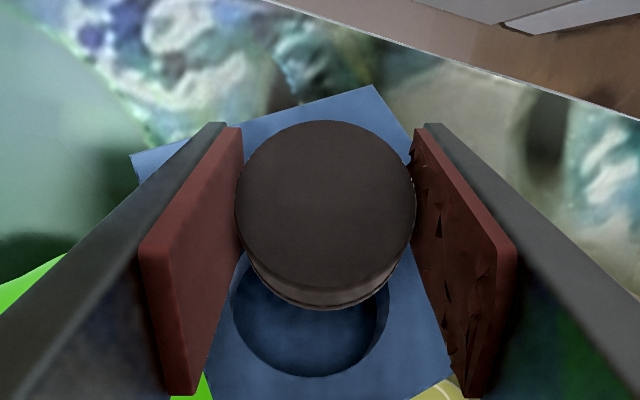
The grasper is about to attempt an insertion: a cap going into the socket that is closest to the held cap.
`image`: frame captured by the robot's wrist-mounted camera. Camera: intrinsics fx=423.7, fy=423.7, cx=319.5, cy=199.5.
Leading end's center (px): (324, 231)
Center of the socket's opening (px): (311, 291)
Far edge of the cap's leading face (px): (343, 164)
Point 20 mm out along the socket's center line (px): (322, 255)
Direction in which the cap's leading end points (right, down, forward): [0.00, 0.38, 0.93]
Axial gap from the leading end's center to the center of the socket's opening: 6.3 mm
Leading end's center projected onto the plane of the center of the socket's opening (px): (320, 243)
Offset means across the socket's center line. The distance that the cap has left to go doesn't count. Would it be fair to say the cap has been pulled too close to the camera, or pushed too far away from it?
pushed
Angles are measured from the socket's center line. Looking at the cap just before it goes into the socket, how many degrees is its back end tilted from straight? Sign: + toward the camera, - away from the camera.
+9°
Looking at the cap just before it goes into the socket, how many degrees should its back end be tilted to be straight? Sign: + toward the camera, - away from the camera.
-9°
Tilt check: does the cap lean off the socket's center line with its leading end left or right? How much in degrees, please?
4 deg right
